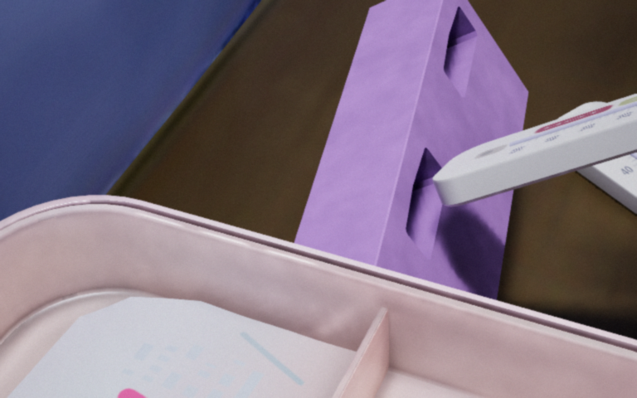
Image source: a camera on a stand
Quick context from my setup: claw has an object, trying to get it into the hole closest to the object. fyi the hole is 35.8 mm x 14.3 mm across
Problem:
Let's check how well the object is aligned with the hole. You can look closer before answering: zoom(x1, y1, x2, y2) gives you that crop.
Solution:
zoom(307, 68, 637, 398)
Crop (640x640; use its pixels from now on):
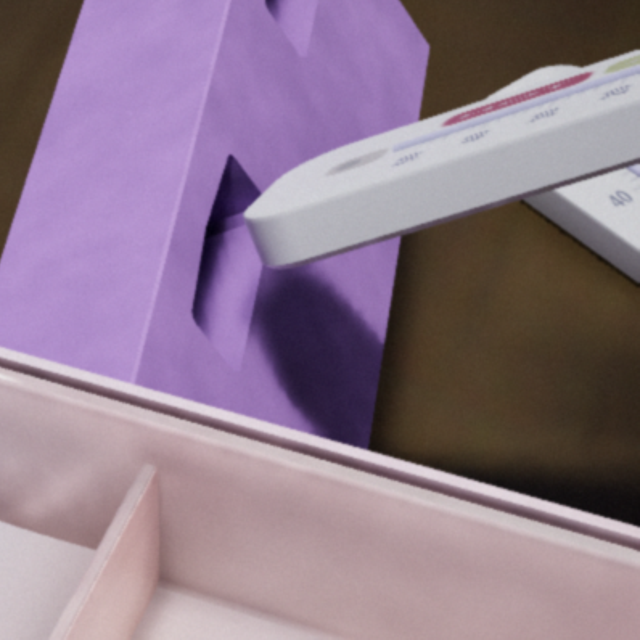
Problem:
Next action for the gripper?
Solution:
Twist the object 24 deg counterclockwise, as seen from its tail end. Shift the object 3 mm down in the image. Then slide it straight in.
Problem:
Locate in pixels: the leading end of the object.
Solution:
(269, 221)
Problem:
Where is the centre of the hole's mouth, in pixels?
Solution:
(231, 258)
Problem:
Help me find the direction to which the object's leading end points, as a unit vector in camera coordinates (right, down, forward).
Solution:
[-0.82, 0.27, 0.51]
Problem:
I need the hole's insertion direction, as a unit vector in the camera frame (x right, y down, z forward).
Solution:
[-0.80, 0.29, 0.52]
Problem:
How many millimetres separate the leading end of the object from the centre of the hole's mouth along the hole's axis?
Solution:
8 mm
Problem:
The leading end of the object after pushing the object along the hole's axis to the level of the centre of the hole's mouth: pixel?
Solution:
(220, 237)
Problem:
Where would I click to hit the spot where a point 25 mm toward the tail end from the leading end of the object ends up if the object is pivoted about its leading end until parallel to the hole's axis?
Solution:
(423, 167)
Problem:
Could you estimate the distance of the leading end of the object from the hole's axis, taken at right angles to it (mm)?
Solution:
4
